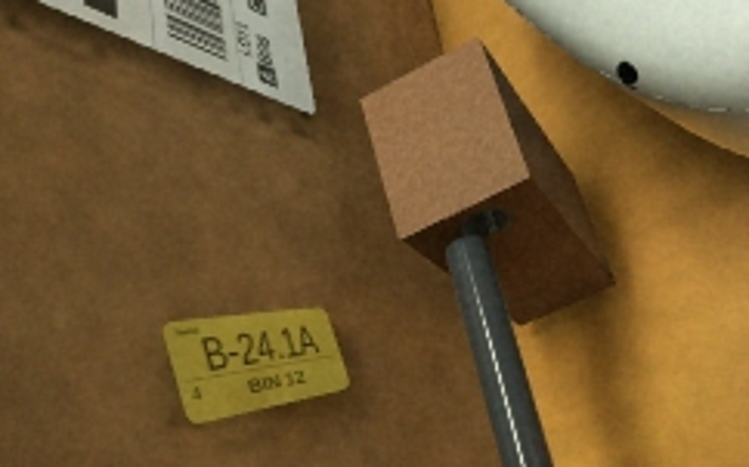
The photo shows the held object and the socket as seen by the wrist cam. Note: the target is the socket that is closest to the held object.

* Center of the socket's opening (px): (485, 224)
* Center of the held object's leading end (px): (465, 245)
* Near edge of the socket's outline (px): (482, 212)
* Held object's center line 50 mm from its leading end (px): (518, 430)
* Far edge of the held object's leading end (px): (469, 255)
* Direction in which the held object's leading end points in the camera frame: [-0.26, -0.85, 0.46]
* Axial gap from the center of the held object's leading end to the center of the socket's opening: 2.7 mm
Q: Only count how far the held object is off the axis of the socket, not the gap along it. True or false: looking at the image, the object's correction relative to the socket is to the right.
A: True
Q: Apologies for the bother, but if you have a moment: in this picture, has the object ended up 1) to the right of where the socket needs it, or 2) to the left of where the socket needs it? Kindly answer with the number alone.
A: 2
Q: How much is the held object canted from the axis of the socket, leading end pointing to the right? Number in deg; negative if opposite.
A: 1.3
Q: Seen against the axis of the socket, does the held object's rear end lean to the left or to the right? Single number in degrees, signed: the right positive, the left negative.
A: -1.3
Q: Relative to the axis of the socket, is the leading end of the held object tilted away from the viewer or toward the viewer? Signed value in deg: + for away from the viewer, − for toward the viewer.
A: 4.1
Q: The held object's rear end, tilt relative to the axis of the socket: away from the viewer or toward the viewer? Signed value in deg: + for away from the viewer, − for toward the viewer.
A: -4.1
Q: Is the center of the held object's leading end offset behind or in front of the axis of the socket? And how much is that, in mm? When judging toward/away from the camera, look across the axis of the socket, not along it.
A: Behind, 2.1 mm
